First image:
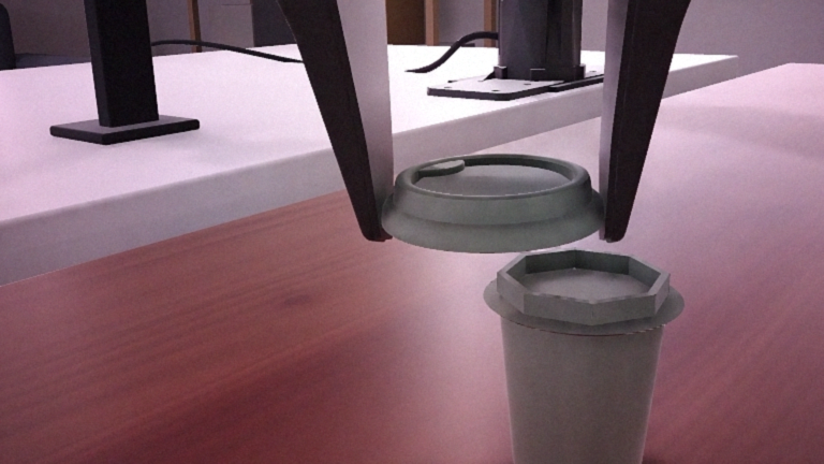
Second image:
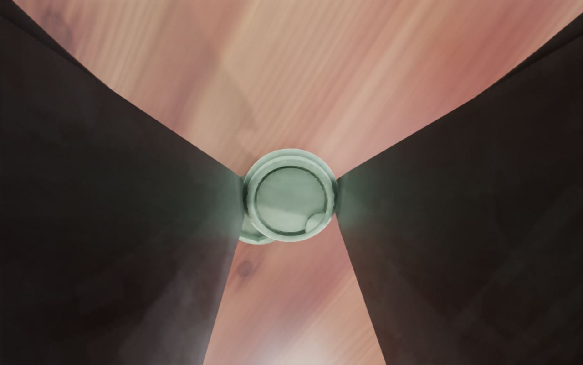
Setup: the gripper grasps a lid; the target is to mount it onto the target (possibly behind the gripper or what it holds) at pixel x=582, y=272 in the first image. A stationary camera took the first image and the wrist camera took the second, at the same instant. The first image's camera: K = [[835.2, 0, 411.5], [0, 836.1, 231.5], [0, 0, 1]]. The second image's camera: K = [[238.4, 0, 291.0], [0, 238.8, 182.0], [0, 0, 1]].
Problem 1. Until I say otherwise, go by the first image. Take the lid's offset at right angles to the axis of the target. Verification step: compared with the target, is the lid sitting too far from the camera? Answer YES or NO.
NO
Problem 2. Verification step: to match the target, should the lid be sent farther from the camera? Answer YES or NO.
YES
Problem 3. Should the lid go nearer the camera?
No
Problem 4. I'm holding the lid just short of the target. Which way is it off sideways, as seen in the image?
Left.
